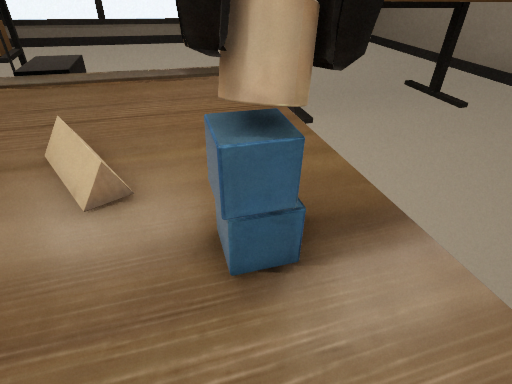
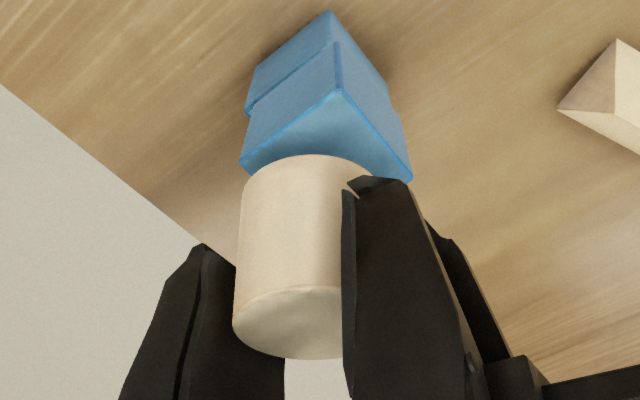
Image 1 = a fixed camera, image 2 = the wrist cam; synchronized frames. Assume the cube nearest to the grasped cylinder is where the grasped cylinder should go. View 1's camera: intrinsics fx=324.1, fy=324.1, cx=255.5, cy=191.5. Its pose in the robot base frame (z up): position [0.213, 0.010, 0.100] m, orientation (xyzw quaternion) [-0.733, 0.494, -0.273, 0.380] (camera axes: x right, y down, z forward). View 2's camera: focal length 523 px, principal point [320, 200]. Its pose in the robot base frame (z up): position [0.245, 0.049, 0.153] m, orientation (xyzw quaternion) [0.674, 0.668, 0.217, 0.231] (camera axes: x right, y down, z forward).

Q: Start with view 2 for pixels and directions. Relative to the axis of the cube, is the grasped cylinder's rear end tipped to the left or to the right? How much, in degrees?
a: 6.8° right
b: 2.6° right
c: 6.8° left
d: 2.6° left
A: b

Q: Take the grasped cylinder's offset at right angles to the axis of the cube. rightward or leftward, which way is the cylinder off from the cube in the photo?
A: leftward

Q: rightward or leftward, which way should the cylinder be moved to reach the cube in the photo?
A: rightward

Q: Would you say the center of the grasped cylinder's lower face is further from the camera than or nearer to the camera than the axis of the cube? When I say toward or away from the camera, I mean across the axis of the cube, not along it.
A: further

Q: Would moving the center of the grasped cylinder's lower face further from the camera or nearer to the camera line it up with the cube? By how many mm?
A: 2.4 mm nearer

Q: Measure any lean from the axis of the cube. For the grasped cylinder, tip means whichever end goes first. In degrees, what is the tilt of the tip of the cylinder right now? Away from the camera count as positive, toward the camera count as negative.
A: -14.2°
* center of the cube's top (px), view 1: [251, 124]
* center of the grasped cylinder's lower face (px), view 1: [262, 101]
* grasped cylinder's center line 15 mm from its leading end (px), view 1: [267, 52]
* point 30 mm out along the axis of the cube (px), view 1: [253, 26]
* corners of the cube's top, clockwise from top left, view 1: [202, 113], [277, 107], [307, 137], [216, 147]
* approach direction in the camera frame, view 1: [-0.02, 0.83, 0.56]
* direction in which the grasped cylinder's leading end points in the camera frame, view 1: [-0.08, 0.94, 0.34]
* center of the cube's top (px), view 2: [326, 171]
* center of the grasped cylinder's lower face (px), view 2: [312, 200]
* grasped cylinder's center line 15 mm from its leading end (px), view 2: [313, 261]
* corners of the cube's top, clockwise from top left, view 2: [234, 162], [340, 86], [417, 179], [315, 240]
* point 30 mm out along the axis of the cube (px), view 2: [326, 267]
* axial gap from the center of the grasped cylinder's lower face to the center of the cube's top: 7.7 mm
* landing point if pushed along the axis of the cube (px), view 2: [313, 180]
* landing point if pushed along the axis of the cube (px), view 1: [262, 123]

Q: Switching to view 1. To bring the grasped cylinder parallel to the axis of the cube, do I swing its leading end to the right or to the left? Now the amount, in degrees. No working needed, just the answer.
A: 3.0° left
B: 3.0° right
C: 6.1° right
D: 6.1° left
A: B
